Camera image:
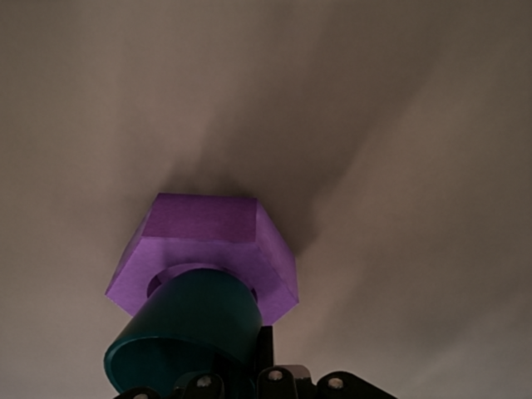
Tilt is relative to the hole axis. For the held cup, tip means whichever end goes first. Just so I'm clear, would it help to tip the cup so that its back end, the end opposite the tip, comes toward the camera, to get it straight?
No

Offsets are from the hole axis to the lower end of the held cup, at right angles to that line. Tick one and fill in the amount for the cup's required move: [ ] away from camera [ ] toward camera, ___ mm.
Away from camera, 8 mm

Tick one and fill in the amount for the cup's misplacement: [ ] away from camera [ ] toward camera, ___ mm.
Toward camera, 8 mm

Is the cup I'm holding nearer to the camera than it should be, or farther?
It's nearer than it should be.

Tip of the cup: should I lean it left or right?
Left.

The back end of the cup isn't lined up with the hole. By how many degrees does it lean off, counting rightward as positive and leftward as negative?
-9°

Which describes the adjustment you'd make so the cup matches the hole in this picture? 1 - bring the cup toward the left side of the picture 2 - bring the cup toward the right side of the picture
1
